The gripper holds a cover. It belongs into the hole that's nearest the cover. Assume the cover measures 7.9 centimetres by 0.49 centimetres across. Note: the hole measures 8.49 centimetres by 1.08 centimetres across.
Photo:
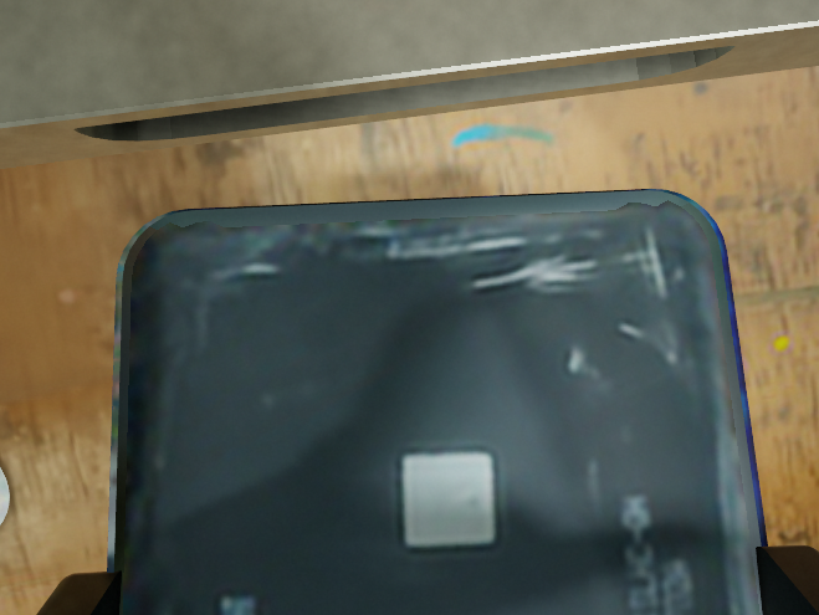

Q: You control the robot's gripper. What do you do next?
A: Tilt the cover's tail end 4.2° to the right and 9.0° away from the viewer, pivoting on its leading end. Then guide it straight in.

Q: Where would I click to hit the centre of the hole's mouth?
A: [406, 98]

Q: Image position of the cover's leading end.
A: [420, 203]

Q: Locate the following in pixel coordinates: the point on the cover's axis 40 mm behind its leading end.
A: [436, 513]

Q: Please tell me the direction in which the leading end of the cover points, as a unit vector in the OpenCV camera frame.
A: [-0.05, -0.97, 0.23]

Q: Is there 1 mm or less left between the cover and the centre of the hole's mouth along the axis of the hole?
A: no

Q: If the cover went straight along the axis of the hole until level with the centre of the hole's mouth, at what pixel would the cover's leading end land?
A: [406, 102]

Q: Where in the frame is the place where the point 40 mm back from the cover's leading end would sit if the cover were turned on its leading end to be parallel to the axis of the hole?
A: [459, 505]
